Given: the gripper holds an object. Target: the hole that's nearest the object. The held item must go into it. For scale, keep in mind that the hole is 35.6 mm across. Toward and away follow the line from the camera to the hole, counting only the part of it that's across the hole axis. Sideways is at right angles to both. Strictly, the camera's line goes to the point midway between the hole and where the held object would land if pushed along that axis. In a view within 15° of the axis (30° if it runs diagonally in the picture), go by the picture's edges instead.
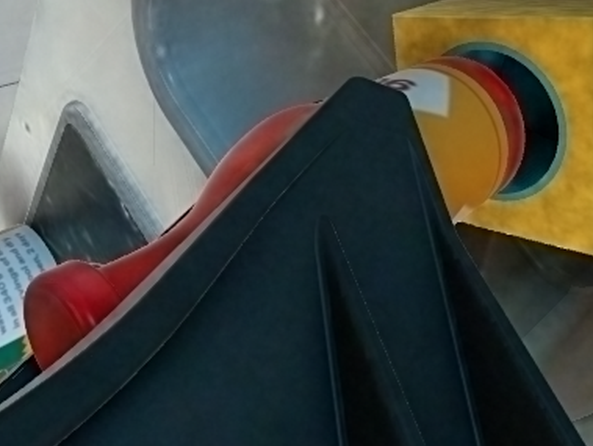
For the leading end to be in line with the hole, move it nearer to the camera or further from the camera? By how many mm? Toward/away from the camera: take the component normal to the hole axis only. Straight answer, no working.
2.2 mm nearer
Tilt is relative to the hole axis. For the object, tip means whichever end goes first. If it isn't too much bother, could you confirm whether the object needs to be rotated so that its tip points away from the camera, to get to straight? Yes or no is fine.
No
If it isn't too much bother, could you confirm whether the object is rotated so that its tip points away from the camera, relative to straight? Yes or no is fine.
Yes
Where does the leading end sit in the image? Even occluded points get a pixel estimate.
[458, 126]
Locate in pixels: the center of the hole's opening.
[487, 122]
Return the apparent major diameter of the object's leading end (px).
146
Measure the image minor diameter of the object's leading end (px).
123
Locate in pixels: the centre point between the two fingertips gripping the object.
[310, 134]
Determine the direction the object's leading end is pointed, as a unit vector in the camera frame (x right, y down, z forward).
[0.62, -0.23, 0.75]
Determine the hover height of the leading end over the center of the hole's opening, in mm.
7.4
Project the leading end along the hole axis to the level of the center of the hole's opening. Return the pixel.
[475, 117]
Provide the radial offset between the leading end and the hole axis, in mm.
3.3
